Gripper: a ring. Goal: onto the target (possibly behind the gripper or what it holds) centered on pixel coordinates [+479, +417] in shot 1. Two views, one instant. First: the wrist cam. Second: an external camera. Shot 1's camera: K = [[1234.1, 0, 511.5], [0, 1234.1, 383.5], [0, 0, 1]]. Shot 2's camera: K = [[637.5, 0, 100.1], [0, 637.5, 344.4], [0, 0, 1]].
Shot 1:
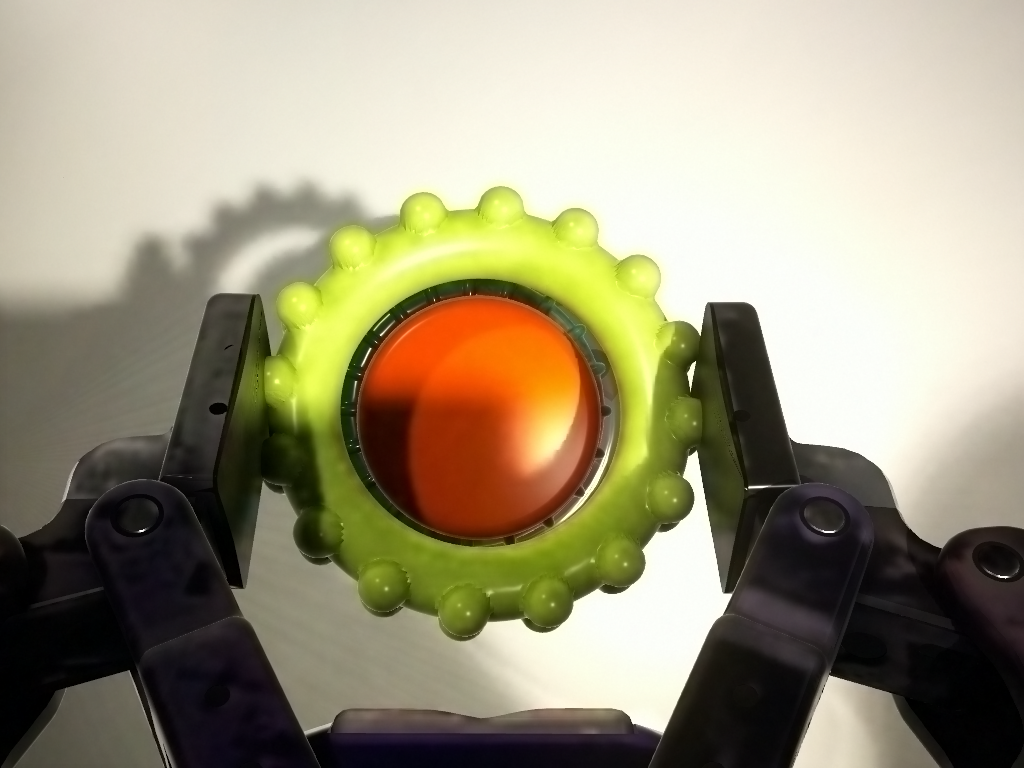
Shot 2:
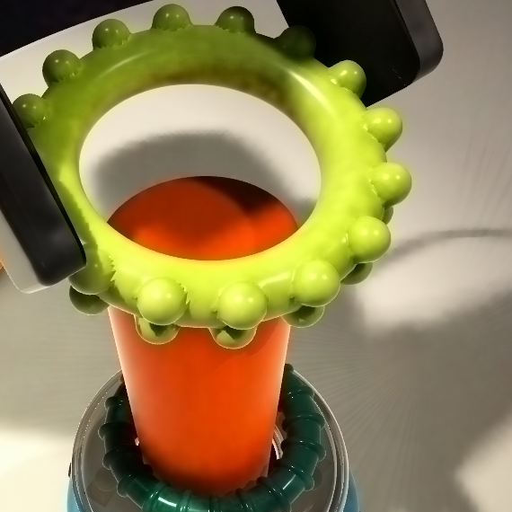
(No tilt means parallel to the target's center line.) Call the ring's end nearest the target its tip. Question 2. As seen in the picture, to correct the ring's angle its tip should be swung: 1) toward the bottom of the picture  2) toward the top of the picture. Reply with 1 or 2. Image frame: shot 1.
2
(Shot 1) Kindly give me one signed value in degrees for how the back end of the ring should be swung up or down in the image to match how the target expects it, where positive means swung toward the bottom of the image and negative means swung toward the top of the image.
+15°
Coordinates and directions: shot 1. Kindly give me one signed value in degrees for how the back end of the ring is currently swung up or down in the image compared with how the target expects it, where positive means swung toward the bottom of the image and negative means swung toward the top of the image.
-15°
